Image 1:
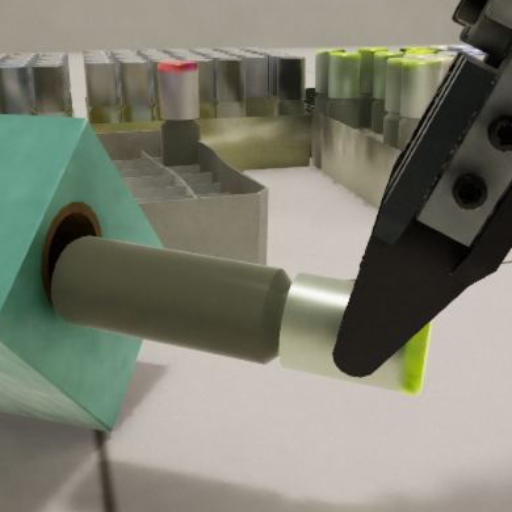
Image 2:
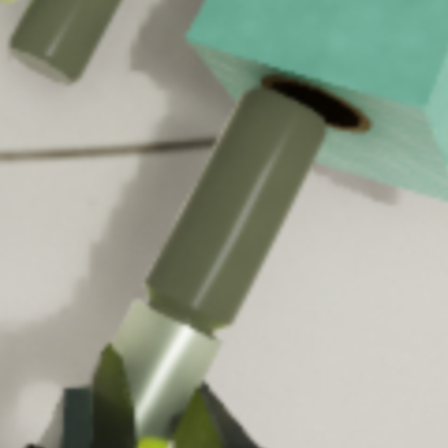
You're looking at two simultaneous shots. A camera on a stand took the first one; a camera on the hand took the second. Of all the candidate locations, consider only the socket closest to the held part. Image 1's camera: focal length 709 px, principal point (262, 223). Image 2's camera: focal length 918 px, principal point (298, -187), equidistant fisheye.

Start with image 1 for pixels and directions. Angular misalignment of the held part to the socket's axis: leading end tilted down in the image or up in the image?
up
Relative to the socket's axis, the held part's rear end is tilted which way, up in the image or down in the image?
down
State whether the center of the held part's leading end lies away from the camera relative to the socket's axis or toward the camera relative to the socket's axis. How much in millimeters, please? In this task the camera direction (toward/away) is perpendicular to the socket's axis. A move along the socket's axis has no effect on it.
2.6 mm toward
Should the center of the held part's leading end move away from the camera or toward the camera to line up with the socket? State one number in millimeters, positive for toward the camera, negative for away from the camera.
-2.6
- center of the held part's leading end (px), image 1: (73, 278)
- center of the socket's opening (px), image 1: (74, 257)
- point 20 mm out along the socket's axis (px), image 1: (154, 266)
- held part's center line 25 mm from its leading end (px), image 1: (176, 298)
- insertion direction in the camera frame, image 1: [-0.95, -0.08, 0.29]
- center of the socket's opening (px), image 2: (315, 105)
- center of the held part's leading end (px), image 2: (288, 106)
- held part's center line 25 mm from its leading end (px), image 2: (235, 211)
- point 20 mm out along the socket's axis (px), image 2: (276, 189)
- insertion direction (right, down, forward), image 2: [0.40, -0.74, 0.54]
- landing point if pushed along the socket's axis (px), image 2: (292, 97)
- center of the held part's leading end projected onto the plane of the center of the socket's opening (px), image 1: (65, 277)
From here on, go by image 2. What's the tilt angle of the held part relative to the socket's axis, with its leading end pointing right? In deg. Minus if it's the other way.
1
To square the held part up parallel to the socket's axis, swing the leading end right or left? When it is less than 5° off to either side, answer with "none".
none
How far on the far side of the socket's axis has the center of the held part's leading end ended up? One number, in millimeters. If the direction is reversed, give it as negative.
2.0
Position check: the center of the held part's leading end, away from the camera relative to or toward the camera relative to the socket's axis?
away
